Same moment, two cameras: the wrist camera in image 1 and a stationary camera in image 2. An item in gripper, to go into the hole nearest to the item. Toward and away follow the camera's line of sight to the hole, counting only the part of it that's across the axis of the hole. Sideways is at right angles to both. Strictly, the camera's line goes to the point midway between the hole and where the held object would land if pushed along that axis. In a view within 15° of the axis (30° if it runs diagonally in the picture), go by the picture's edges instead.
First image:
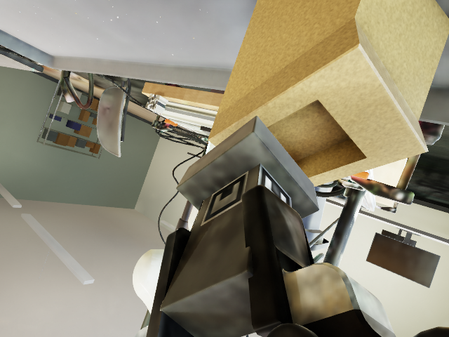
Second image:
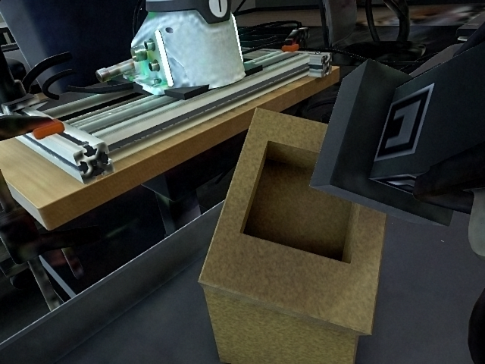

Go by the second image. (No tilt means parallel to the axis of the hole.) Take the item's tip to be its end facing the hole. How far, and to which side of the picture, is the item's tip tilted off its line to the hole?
19.0° to the left

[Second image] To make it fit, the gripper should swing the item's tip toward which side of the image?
Right

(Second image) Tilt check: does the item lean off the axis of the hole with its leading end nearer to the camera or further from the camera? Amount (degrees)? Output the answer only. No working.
13.3° further

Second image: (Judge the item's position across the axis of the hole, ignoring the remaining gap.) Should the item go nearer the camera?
Yes

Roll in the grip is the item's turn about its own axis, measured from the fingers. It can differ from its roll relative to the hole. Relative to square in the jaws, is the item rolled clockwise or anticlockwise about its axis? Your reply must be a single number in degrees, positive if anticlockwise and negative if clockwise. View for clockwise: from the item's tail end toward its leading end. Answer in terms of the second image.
0.7

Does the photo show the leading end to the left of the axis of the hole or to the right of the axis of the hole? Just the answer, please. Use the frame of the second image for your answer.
right

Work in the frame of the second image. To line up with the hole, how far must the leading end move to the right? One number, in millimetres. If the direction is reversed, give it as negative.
-15
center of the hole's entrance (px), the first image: (302, 149)
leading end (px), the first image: (249, 175)
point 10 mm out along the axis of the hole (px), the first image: (301, 164)
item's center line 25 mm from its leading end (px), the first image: (243, 208)
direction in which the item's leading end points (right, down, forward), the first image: [0.17, -0.49, 0.86]
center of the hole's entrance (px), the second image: (306, 197)
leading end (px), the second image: (377, 151)
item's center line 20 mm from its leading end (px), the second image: (412, 142)
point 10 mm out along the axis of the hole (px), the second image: (310, 187)
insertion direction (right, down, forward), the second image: [0.01, 0.41, 0.91]
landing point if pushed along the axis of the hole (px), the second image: (357, 178)
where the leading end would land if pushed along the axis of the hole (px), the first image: (256, 138)
